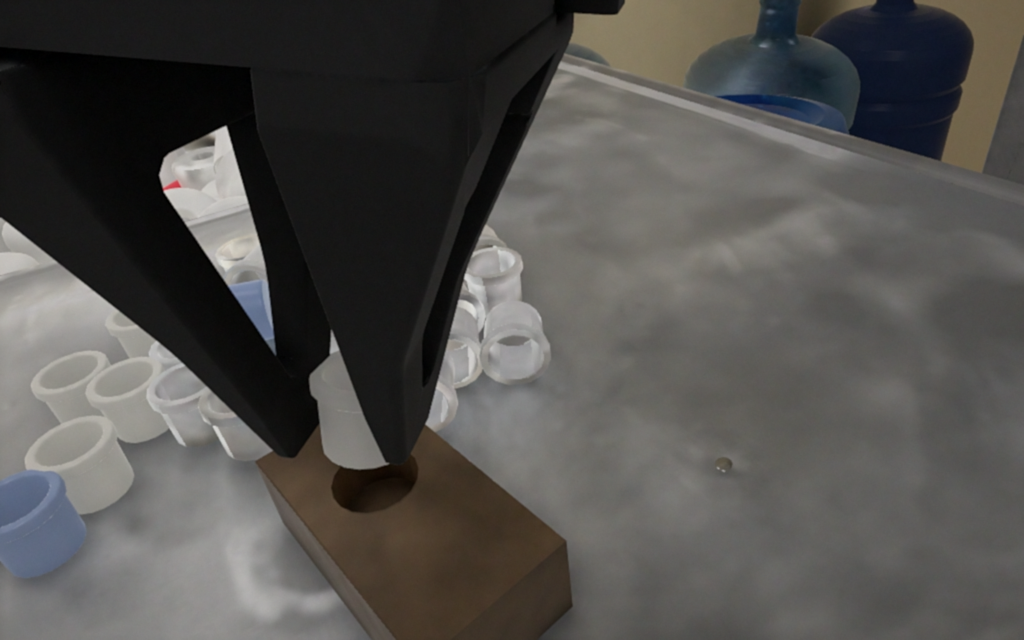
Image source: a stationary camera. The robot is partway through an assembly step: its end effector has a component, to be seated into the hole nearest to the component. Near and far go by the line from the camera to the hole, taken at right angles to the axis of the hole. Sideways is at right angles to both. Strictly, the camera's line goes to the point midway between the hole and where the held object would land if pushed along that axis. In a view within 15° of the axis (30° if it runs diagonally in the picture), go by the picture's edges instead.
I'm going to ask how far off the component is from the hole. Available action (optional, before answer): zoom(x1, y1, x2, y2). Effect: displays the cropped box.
zoom(270, 380, 460, 570)
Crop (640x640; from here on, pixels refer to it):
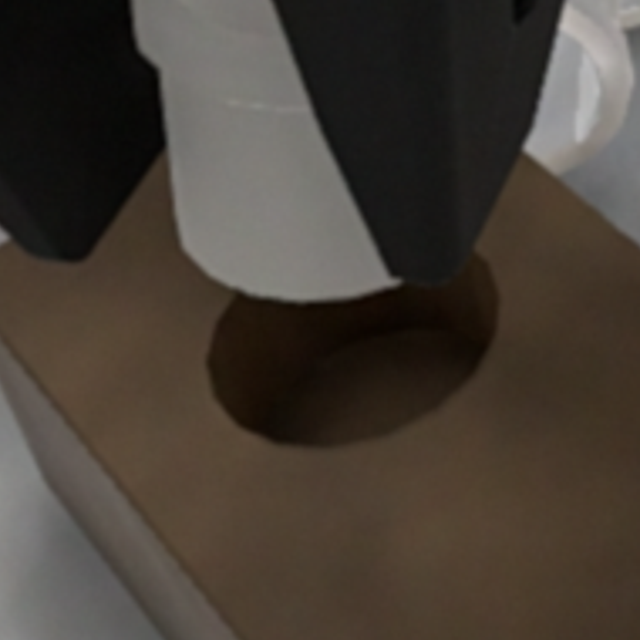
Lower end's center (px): (325, 216)
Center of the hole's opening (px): (354, 328)
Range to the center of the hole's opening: 14.5 cm
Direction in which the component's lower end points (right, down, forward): [-0.06, 0.91, 0.42]
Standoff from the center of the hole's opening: 9.6 mm
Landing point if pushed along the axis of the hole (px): (361, 328)

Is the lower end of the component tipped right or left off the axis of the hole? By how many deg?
12° left

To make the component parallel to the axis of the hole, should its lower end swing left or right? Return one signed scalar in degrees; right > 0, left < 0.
12

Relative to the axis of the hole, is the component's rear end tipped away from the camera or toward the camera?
Away

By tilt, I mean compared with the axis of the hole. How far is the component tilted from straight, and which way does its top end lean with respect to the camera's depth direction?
5 degrees, top end away from the camera
